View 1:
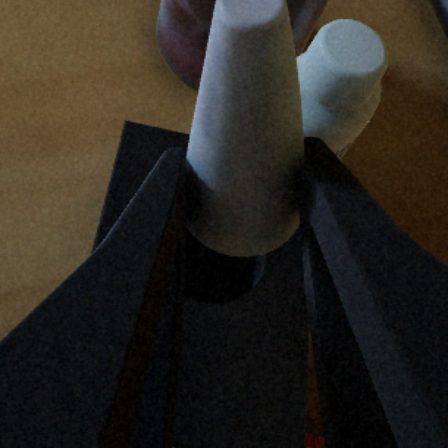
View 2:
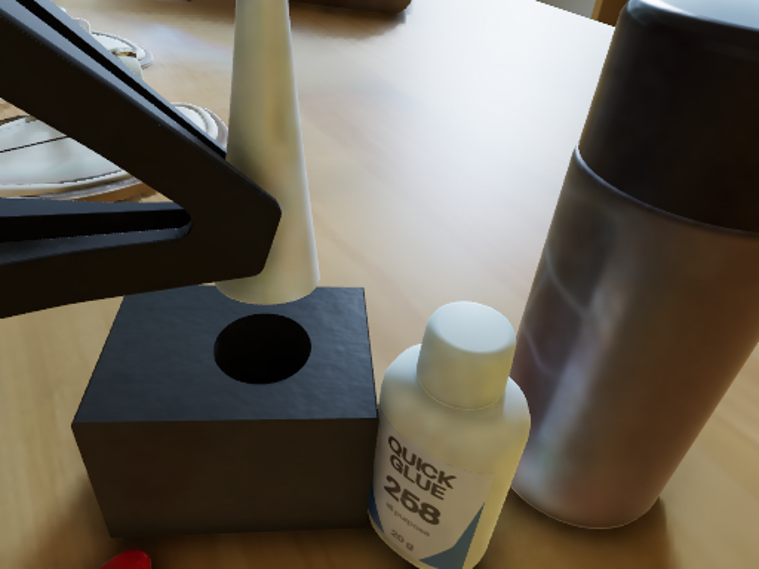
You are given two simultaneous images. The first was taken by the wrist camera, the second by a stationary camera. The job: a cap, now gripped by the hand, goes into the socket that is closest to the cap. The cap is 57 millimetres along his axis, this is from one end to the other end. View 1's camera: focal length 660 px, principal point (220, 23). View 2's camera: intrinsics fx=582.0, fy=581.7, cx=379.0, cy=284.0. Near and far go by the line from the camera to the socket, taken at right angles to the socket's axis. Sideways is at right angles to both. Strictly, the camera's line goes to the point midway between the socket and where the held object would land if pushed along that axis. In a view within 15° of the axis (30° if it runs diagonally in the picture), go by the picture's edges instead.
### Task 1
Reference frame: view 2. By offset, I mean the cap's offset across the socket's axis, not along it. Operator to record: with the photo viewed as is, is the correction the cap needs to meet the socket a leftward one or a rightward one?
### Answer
Leftward
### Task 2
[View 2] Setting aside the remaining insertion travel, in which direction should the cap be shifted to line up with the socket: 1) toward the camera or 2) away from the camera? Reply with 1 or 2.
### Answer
2
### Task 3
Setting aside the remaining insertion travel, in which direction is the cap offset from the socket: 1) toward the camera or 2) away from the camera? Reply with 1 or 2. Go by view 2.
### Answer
1
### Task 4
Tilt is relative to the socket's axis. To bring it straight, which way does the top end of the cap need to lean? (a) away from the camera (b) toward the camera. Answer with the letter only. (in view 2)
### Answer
b
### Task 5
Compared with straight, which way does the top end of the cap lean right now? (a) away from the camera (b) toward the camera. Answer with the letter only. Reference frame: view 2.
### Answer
a
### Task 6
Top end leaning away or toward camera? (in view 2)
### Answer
away
